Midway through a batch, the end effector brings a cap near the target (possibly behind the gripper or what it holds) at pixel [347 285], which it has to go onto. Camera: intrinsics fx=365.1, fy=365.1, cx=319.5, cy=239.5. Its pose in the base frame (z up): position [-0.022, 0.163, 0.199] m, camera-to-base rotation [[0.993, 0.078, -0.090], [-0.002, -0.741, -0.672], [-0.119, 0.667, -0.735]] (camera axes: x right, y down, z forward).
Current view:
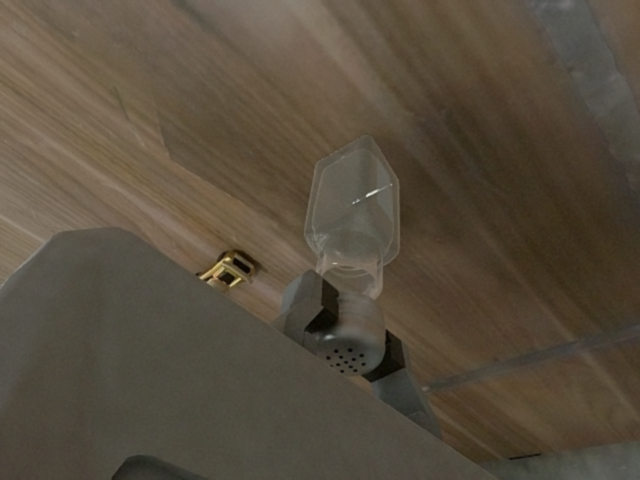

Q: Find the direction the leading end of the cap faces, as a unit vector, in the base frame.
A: [-0.05, -0.10, -0.99]

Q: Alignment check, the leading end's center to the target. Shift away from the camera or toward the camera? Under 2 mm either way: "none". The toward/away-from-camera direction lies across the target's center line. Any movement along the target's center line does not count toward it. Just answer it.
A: toward

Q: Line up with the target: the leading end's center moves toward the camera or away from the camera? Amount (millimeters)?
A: toward, 11.0 mm

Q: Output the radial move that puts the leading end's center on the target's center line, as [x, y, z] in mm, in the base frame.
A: [-0.5, 11.0, 0.0]

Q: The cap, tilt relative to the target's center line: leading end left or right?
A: left

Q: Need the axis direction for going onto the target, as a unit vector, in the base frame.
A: [0.00, 0.00, -1.00]

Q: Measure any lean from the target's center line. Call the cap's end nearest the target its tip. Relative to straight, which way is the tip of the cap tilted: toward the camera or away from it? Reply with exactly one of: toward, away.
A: away

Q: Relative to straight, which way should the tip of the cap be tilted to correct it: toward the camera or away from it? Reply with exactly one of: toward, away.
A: toward
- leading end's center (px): [346, 318]
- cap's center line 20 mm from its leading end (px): [346, 356]
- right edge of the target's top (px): [383, 288]
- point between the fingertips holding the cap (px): [348, 312]
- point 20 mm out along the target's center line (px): [344, 324]
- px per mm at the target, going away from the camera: 1.5
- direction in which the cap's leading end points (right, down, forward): [0.07, -0.60, 0.80]
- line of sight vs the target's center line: 49 degrees
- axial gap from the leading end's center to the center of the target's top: 9.1 mm
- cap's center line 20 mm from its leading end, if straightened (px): [343, 359]
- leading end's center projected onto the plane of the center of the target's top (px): [347, 301]
